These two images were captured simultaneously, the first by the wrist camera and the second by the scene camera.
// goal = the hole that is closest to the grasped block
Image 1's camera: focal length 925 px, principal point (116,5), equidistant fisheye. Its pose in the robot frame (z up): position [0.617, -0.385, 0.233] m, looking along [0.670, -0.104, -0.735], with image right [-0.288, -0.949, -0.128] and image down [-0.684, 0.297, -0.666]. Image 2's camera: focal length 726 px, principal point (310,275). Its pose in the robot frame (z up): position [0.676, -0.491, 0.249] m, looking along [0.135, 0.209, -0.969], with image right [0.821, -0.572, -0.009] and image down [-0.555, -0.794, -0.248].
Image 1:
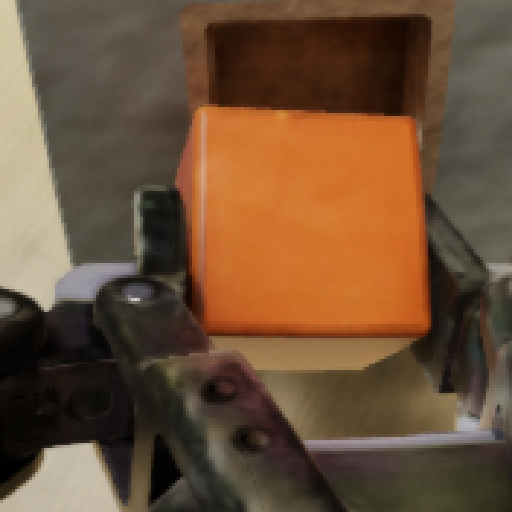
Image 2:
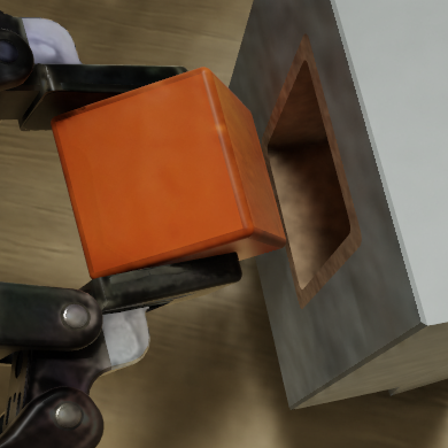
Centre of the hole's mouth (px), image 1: (318,110)
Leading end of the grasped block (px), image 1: (287,149)
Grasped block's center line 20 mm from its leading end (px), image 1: (288,251)
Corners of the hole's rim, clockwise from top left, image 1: (203,22), (432,14), (415,185), (215,192)
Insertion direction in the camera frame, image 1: [0.12, -0.53, 0.84]
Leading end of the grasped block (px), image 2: (253,164)
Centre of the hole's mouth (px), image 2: (303,183)
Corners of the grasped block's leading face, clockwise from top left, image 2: (208,62), (251,108), (289,246), (254,234)
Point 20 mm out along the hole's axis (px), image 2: (223,191)
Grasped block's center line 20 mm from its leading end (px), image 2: (176,187)
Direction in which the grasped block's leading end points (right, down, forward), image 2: [0.95, -0.27, -0.15]
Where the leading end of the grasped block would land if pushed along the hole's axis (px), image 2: (296,159)
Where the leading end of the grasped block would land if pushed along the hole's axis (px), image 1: (285,112)

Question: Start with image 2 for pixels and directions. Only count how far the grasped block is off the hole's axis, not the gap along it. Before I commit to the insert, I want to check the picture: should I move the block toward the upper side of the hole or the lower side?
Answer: Move it toward the lower side in the picture.

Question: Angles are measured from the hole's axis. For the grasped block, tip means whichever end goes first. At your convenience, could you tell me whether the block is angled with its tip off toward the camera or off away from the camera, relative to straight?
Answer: Toward

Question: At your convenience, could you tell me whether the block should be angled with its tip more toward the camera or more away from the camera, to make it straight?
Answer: Away

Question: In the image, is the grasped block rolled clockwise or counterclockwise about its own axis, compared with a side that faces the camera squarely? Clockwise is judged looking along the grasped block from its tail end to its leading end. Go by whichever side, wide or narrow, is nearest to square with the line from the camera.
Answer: Counterclockwise

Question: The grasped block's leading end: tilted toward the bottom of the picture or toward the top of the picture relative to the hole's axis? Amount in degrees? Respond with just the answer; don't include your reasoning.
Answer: 11° up

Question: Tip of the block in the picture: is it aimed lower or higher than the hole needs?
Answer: higher

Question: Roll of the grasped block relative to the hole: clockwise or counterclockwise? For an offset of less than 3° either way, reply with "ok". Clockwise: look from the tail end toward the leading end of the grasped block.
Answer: Clockwise

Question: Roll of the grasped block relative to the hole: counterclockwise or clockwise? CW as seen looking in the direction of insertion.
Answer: Clockwise

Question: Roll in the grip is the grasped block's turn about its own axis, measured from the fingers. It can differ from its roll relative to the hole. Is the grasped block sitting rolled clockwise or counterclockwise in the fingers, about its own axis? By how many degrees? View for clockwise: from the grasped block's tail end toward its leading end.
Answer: 1° clockwise

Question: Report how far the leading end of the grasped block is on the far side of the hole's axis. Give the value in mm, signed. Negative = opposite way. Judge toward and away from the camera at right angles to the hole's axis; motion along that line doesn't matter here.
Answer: 3

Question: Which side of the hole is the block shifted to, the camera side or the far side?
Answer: The far side, 3 mm.
